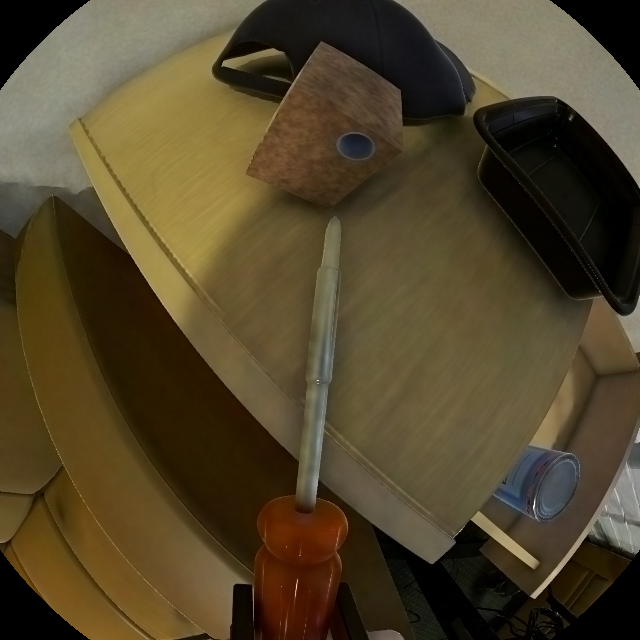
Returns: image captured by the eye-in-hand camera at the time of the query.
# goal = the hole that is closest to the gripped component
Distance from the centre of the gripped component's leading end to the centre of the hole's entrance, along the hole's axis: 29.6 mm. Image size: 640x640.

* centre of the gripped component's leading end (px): (334, 216)
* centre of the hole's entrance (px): (355, 146)
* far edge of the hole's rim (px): (353, 158)
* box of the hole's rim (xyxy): [338, 133, 373, 158]
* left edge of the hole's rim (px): (338, 143)
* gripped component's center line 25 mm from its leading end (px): (328, 280)
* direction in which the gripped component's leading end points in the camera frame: [0.10, -0.97, 0.22]
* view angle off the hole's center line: 40°
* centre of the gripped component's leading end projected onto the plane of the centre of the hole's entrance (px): (344, 162)
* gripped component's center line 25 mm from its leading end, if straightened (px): (323, 279)
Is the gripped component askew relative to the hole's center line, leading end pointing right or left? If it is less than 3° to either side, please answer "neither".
left
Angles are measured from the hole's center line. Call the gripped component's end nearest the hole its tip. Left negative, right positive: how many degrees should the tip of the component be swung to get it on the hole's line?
4°
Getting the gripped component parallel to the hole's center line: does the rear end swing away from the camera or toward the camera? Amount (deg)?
0°
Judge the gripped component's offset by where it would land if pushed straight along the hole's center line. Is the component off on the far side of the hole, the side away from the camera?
Yes
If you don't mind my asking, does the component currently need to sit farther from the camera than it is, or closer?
closer
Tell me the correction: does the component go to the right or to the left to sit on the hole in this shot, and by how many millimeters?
To the right, 3 millimeters
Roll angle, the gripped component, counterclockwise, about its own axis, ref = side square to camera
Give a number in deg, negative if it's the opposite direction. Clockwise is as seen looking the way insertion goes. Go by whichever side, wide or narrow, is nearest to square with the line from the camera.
-14
